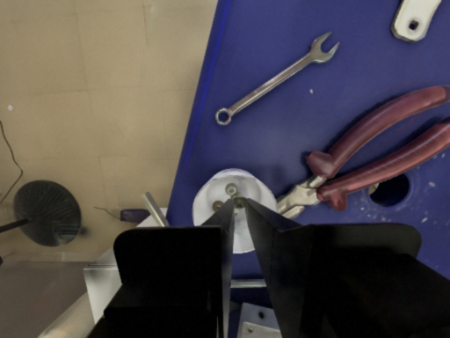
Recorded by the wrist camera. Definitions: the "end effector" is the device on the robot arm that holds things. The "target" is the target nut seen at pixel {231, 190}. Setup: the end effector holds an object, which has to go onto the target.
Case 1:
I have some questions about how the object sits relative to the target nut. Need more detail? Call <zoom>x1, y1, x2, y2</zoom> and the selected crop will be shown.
<zoom>190, 140, 290, 240</zoom>
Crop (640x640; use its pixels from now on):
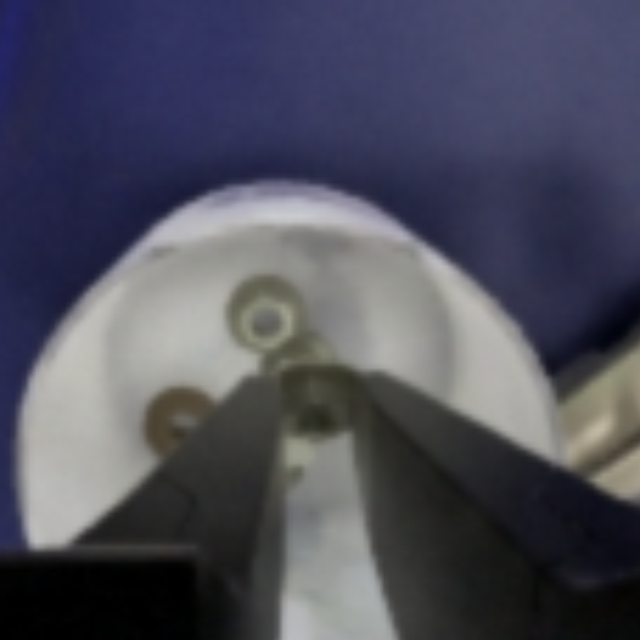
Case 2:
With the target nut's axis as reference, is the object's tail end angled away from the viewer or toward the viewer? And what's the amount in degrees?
Hard to tell from this view: probably between 18° away and 59° away. I'd look again from closer, or from another side.
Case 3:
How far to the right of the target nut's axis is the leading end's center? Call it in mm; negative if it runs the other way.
5.9
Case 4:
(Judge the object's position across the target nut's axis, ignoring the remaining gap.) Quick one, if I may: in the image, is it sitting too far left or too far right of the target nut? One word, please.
right
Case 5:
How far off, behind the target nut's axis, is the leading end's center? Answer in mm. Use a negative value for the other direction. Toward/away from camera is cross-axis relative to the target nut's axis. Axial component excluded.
-0.6
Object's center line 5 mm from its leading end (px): (316, 422)
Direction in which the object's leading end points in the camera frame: [-0.01, -0.71, 0.70]
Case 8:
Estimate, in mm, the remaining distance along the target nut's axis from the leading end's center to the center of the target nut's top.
Hard to tell from this far: probably 21 to 36 mm. A closer look would settle it.
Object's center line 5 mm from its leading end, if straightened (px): (315, 402)
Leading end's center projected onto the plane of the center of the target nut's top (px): (301, 317)
